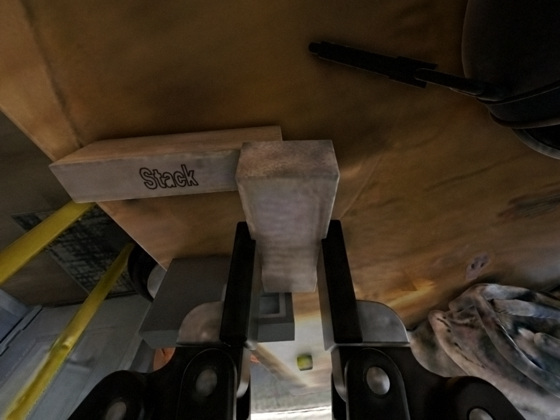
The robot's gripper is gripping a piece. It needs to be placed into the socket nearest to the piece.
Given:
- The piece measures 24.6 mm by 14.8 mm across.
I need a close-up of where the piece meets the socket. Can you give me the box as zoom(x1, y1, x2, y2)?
zoom(100, 40, 410, 350)
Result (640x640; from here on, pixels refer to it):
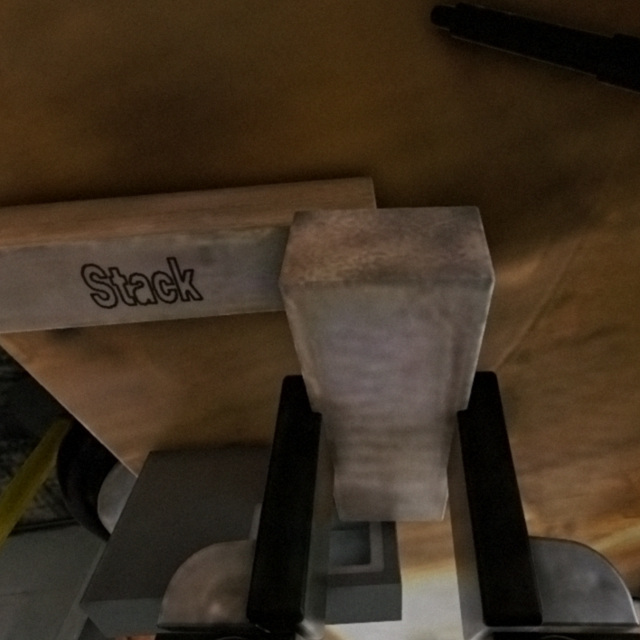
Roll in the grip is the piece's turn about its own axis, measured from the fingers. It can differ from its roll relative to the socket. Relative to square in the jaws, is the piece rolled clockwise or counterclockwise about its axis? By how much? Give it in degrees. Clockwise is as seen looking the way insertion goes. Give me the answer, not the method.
0°
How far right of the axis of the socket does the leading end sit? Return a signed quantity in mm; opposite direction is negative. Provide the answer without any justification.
19.2
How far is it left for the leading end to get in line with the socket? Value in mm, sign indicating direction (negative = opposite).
19.2
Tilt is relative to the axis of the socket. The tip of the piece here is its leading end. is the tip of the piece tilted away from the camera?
yes
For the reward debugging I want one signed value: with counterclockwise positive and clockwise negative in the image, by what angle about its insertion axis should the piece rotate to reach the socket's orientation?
4°
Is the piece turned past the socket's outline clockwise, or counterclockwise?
clockwise
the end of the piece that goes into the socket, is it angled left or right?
right
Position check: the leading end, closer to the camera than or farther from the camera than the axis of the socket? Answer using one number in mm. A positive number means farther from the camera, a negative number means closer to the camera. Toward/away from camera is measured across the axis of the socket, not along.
7.1
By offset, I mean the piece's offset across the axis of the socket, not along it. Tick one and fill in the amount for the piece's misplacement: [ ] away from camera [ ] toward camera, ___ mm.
Away from camera, 7.1 mm
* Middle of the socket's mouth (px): (315, 534)
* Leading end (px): (390, 492)
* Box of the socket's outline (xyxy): [255, 502, 371, 571]
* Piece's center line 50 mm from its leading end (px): (388, 367)
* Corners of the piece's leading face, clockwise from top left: (343, 464), (438, 464), (443, 521), (339, 521)
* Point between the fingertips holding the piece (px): (388, 401)
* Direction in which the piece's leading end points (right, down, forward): [0.04, 0.65, 0.76]
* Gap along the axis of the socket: 3.1 mm
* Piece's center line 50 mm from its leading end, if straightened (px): (387, 321)
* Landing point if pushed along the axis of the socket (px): (391, 499)
